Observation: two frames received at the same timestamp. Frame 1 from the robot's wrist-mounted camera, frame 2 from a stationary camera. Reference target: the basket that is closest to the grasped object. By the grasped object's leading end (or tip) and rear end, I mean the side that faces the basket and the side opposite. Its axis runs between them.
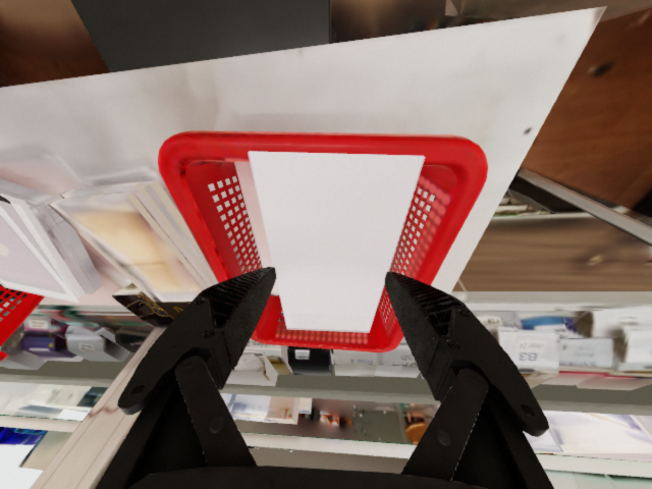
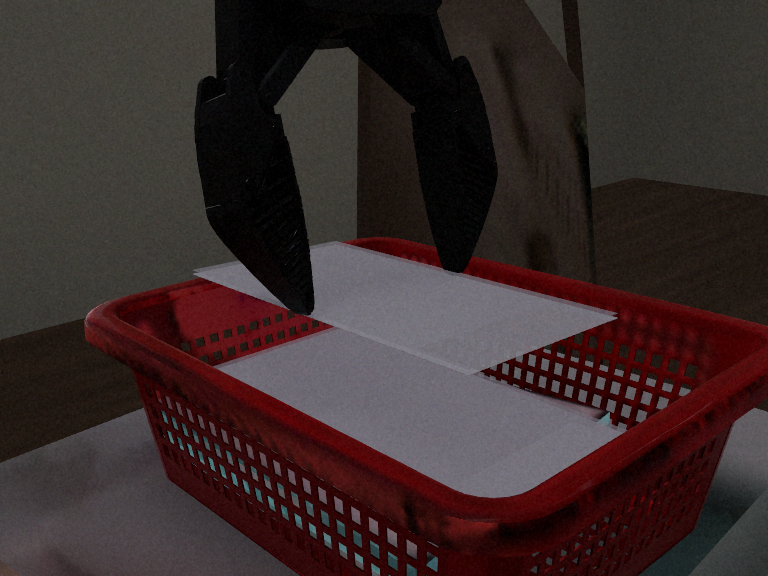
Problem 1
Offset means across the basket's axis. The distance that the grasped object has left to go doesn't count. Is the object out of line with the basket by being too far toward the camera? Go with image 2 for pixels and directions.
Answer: No

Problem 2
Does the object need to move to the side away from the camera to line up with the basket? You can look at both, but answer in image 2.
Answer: No

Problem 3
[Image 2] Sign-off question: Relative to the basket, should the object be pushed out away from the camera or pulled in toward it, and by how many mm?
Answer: In toward the camera, 27 mm

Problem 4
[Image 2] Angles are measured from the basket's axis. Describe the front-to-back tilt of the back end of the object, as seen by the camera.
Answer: Leaning away from the camera

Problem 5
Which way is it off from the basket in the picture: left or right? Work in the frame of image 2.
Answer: Left

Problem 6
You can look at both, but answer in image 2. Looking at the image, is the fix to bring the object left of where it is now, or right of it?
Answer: The fix is to bring it right.

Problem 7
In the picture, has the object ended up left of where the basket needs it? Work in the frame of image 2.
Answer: Yes
